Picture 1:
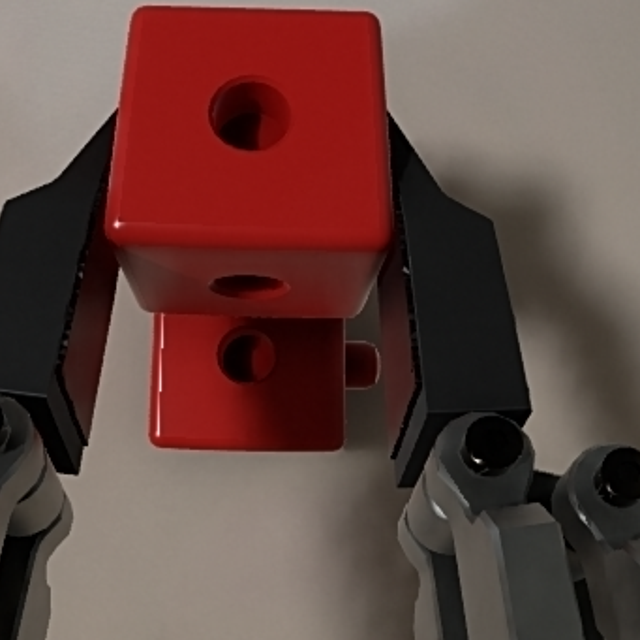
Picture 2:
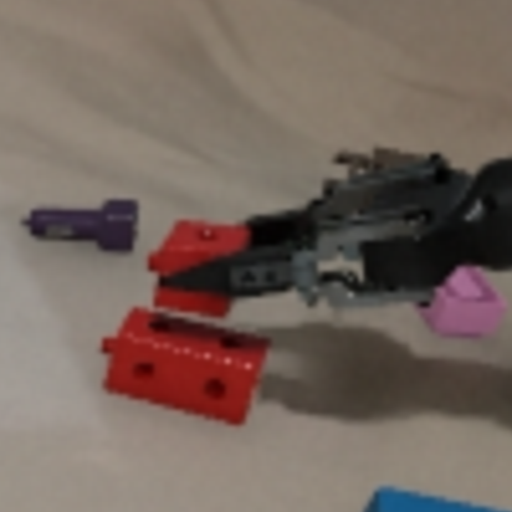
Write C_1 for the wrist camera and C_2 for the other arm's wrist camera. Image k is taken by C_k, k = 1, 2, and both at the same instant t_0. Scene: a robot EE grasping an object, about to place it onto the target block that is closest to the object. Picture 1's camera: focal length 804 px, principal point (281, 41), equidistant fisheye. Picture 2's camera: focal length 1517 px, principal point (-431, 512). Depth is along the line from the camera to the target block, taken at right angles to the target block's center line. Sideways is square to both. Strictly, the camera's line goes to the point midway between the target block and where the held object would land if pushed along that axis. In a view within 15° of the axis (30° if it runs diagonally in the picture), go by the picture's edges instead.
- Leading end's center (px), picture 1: (252, 217)
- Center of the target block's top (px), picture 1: (251, 260)
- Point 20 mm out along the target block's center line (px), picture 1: (251, 232)
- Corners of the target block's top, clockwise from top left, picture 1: (172, 88), (340, 92), (344, 448), (151, 443)
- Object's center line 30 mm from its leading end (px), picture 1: (252, 131)
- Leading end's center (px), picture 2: (196, 300)
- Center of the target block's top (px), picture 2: (194, 334)
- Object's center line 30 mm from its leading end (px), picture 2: (205, 244)
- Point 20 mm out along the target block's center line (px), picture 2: (204, 298)
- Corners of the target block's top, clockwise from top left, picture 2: (133, 304), (272, 338), (259, 366), (116, 330)
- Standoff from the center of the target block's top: 18 mm
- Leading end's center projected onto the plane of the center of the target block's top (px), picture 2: (188, 332)
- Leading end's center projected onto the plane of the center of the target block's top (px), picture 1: (252, 244)

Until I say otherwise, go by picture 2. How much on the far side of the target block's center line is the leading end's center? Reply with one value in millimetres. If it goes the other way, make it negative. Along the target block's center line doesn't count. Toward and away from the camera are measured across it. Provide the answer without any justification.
0

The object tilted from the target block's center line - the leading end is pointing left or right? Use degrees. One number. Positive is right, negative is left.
6

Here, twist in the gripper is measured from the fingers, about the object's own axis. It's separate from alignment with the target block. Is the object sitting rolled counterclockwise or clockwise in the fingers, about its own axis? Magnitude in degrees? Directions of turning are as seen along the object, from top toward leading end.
Counterclockwise, 1 deg

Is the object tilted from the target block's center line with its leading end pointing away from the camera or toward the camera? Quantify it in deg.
0 deg

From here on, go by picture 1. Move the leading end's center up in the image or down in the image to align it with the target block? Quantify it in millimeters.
Down, 3 mm

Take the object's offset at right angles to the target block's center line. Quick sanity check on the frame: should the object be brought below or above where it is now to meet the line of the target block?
Below
